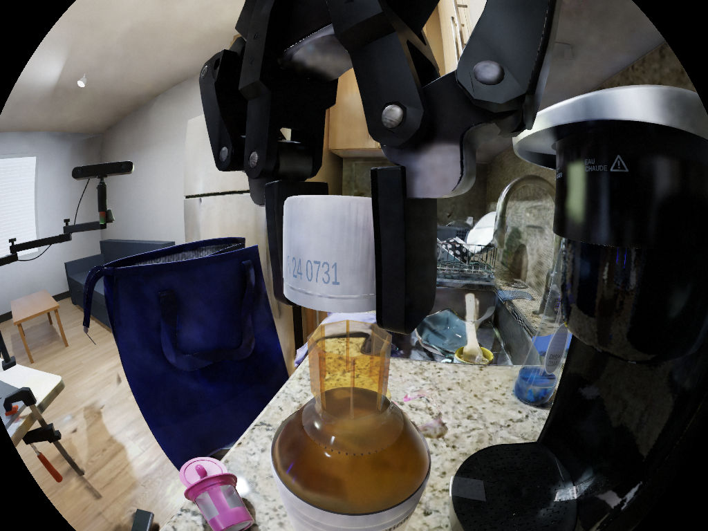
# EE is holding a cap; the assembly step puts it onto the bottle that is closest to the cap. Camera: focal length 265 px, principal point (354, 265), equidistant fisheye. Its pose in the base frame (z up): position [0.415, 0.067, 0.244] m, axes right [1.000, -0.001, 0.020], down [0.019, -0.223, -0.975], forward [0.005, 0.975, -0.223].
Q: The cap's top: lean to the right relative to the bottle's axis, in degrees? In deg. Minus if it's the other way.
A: +2
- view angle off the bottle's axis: 62 deg

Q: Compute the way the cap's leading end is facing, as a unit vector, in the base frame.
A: [-0.03, -0.02, -1.00]

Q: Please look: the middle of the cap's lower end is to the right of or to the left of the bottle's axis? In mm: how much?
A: left, 2.8 mm

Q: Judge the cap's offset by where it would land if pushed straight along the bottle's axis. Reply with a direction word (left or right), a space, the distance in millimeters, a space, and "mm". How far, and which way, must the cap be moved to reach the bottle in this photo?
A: right 2.8 mm

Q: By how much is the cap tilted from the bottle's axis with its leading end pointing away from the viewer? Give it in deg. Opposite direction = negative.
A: -1

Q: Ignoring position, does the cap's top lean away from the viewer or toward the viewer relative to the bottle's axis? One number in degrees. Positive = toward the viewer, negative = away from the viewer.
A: -1

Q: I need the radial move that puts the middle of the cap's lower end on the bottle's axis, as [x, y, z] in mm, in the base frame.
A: [2.7, 3.7, 0.0]
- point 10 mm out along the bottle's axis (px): (350, 306)
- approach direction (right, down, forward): [-0.02, 0.97, 0.22]
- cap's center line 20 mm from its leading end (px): (344, 216)

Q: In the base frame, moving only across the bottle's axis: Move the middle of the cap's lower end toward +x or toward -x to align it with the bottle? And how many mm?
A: +x, 2.7 mm
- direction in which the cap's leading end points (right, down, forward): [-0.05, 0.98, 0.20]

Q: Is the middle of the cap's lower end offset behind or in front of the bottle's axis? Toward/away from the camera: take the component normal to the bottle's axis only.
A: in front

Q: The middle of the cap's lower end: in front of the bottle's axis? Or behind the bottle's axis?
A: in front
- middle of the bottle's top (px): (350, 336)
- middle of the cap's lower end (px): (340, 291)
